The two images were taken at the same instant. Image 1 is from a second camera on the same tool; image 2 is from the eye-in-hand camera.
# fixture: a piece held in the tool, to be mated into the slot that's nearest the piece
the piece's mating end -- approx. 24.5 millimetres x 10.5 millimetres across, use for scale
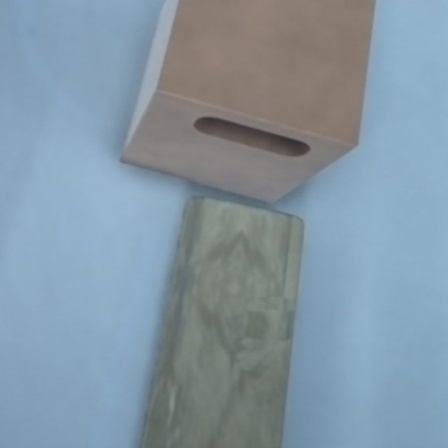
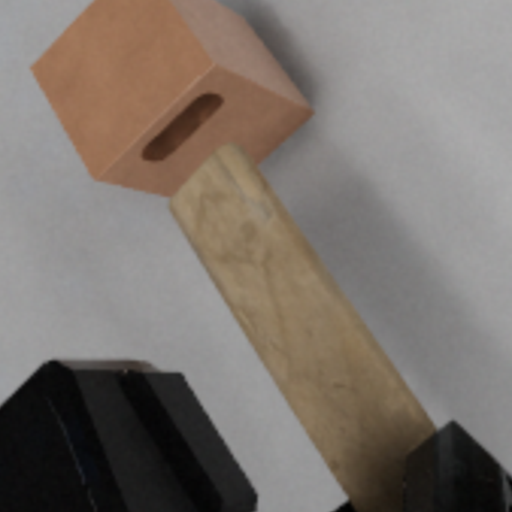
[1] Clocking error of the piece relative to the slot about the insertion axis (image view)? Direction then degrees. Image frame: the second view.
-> CCW 6 deg

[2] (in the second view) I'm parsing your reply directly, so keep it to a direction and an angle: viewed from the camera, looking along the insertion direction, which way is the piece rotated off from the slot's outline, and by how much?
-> counterclockwise 6°

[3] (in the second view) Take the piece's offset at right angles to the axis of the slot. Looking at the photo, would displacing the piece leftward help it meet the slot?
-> No

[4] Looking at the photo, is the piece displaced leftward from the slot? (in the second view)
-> Yes

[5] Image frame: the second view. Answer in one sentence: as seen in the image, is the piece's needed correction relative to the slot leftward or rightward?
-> Its needed correction is rightward.

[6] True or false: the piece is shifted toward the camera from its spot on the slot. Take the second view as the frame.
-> True

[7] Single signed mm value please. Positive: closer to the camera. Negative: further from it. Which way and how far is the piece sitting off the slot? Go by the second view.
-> 5.4

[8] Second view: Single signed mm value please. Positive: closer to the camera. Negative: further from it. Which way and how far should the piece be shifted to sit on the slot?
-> -5.4

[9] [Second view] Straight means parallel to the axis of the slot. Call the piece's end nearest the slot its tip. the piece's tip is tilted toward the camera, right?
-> no

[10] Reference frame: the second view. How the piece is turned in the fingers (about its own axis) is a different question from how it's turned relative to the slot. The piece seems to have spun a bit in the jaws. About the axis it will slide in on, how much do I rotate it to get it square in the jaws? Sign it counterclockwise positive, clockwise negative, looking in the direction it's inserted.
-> -6°
